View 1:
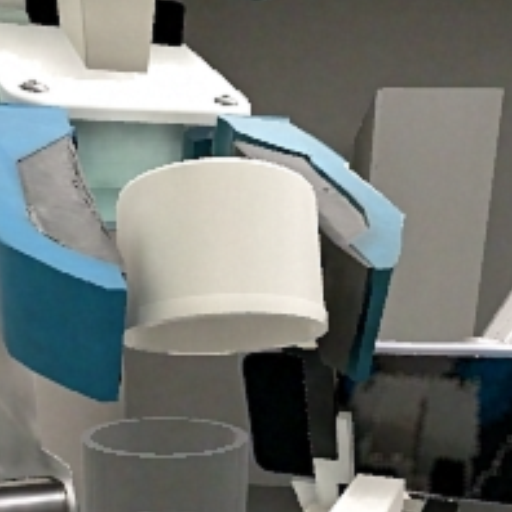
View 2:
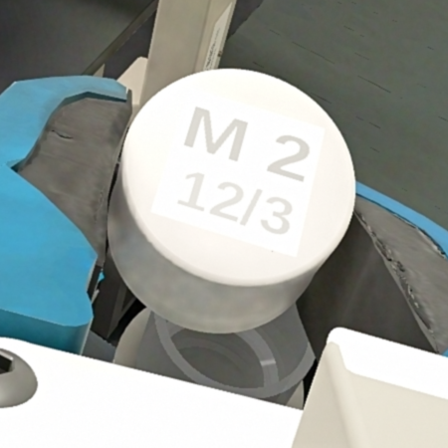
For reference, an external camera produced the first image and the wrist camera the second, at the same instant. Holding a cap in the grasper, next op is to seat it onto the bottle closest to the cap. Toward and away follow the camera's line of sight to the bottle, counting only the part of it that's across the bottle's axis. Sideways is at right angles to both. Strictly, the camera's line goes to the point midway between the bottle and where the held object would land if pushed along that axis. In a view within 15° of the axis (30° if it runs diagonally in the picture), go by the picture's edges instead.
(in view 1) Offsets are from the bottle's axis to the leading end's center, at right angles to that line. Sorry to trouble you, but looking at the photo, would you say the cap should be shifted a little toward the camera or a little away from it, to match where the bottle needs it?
away

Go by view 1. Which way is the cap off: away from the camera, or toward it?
toward

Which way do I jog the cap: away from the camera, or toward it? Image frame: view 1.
away

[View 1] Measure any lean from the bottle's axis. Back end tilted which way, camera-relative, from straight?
Away from the camera.

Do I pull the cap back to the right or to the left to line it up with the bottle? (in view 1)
left

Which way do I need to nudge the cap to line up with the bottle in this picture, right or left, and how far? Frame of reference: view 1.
Left, 11.6 mm

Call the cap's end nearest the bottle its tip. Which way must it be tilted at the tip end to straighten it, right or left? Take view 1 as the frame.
left

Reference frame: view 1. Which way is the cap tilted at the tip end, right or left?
Right

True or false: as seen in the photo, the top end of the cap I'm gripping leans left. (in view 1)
True
